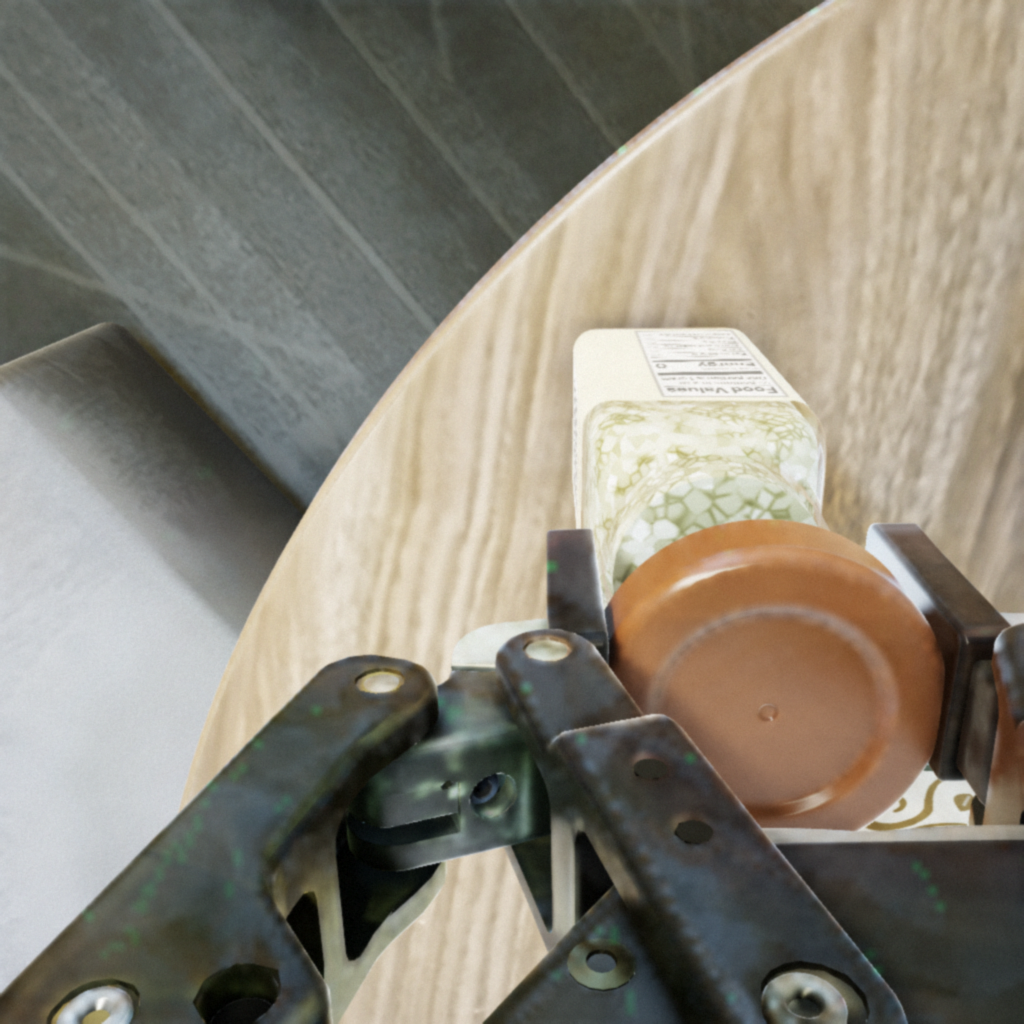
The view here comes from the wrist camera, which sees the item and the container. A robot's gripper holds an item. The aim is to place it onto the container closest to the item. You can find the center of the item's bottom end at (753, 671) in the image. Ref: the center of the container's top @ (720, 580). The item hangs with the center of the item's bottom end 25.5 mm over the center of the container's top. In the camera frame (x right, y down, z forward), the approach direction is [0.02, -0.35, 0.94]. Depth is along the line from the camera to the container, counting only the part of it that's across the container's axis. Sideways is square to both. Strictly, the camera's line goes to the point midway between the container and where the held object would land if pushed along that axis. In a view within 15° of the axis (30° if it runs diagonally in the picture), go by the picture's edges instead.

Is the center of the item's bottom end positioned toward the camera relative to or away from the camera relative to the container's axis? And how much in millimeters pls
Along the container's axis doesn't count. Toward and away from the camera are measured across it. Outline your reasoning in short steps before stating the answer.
Leading end at (753, 671), container at (720, 580)
Gap along the axis ≈ 25.5 mm
Pushed straight on, it lands at (723, 593)
Its miss has a component of 12.6 px away from the camera
Scale that way ≈ 5.74 px/mm
Offset = 12.6 / 5.74 = 2.2 mm
Answer: 2.2 mm away
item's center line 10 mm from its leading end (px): (767, 709)
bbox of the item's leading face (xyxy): [588, 517, 921, 810]
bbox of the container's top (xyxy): [604, 471, 839, 683]
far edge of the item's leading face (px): (803, 802)
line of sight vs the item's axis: 30°
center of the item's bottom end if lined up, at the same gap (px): (750, 657)
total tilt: 1°
